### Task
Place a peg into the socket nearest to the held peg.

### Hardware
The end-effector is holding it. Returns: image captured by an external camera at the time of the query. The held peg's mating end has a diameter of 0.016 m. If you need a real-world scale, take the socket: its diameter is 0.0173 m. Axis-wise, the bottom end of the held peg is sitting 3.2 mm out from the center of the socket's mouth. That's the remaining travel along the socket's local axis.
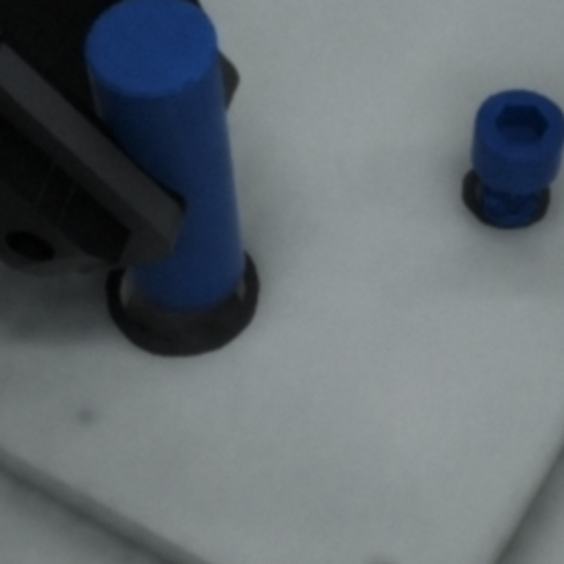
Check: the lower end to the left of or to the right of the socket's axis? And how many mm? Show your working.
Lower end at (188, 267), socket at (182, 290)
Gap along the axis ≈ 3.2 mm
Pushed straight in, it lands at (188, 279)
Its miss has a component of 6.5 px right
Scale that way ≈ 7.11 px/mm
Offset = 6.5 / 7.11 = 0.9 mm
Answer: Right, 0.9 mm
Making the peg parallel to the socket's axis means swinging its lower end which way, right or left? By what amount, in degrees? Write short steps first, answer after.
Lower end at (188, 267)
50 mm back along its center line: (151, 42)
If it were straight, that would be at (177, 47)
The difference has a component of 25.4 px left
At about 8.31 px/mm, that's 25.4 / 8.31 = 3.1 mm
Its back end leans asin(3.1 / 50) = 4° that way, so its lower end points right
Answer: Left, 4°
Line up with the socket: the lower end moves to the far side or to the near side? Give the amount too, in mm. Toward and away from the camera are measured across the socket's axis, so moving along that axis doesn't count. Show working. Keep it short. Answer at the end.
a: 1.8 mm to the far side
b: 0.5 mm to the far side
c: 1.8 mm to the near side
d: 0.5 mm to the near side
Lower end at (188, 267), socket at (182, 290)
Gap along the axis ≈ 3.2 mm
Pushed straight in, it lands at (188, 279)
Its miss has a component of 10.7 px to the far side
Scale that way ≈ 6.07 px/mm
Offset = 10.7 / 6.07 = 1.8 mm
Answer: c
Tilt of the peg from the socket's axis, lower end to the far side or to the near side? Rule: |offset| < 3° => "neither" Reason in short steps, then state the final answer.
If it were straight, the peg would be seen about 32° from end-on
It's seen about 33° from end-on
Its back end leans 33 - 32 = 1° to the far side, so its lower end points to the near side
Answer: neither
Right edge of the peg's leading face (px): (245, 262)
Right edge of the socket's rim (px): (245, 286)
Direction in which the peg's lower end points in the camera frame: [0.08, 0.56, 0.82]
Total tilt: 4°
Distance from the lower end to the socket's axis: 2.0 mm
